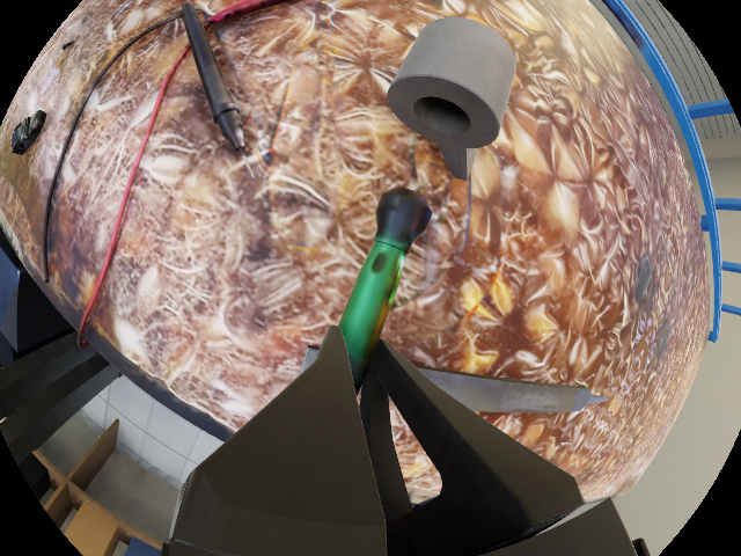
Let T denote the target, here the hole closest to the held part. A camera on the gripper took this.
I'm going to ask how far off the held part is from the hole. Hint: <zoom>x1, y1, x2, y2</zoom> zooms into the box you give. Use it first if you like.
<zoom>180, 30, 580, 430</zoom>
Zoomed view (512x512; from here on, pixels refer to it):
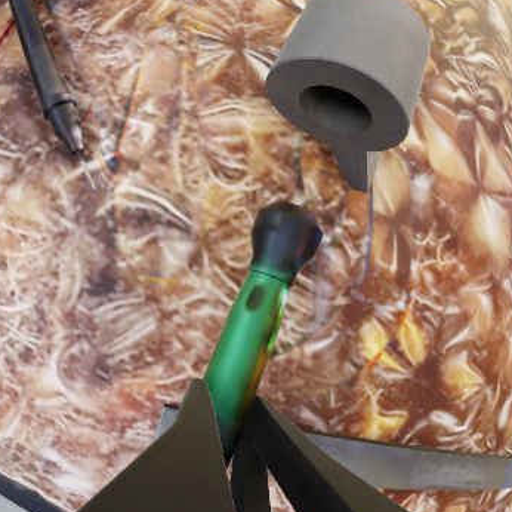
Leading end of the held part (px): (294, 211)
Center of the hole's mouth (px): (335, 110)
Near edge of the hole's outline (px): (343, 90)
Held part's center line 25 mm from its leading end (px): (263, 296)
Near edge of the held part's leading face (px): (297, 203)
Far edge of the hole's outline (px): (328, 127)
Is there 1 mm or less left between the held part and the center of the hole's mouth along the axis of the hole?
No
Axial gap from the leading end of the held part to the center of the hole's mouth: 0.033 m
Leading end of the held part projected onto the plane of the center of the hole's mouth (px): (332, 118)
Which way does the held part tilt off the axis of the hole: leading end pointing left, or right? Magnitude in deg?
Left, 2°
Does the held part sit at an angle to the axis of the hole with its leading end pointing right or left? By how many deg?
Left, 2°
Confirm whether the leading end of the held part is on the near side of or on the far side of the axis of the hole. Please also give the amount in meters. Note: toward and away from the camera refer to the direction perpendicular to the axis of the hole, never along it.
Far side, 0.005 m
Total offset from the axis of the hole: 0.005 m
